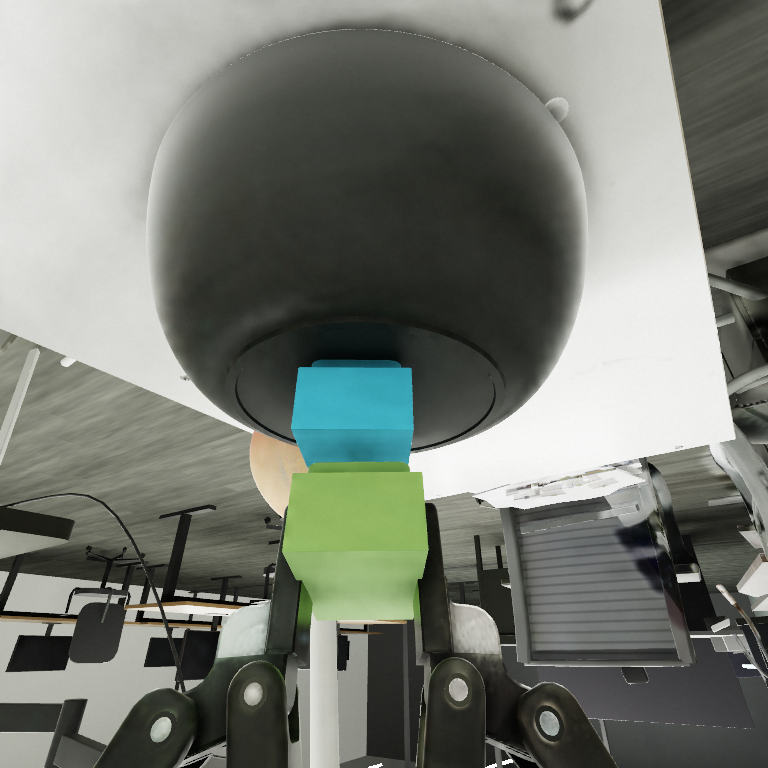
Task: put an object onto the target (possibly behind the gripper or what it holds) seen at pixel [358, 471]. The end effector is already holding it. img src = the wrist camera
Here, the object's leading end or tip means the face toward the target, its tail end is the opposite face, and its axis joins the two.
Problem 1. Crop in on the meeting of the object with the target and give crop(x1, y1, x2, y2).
crop(240, 370, 550, 680)
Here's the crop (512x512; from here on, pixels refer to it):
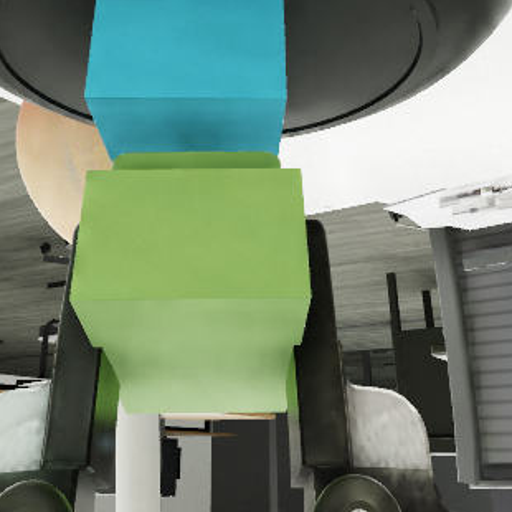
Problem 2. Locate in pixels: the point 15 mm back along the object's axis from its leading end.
(201, 312)
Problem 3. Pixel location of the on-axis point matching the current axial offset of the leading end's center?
(193, 231)
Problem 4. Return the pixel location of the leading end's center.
(202, 230)
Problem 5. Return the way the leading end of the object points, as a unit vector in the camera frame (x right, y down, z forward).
[-0.01, -0.77, 0.64]
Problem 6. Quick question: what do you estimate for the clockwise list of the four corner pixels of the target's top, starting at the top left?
(81, 97), (287, 98), (272, 215), (133, 214)
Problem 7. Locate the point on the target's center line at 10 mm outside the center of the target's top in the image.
(193, 219)
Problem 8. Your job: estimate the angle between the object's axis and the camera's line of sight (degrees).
65.8
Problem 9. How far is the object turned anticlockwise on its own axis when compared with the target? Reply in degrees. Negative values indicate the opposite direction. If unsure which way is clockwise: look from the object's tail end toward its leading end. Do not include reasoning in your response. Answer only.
-0.2
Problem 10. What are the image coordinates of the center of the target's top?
(195, 167)
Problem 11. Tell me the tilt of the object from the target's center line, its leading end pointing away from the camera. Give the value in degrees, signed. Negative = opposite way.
9.3
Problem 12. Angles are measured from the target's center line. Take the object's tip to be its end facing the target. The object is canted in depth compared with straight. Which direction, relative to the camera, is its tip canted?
Away from the camera
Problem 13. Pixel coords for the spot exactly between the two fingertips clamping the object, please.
(201, 237)
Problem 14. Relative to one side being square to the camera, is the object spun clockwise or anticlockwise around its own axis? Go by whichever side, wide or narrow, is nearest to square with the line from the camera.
Anticlockwise
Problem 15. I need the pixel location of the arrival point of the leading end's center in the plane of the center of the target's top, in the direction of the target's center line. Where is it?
(204, 167)
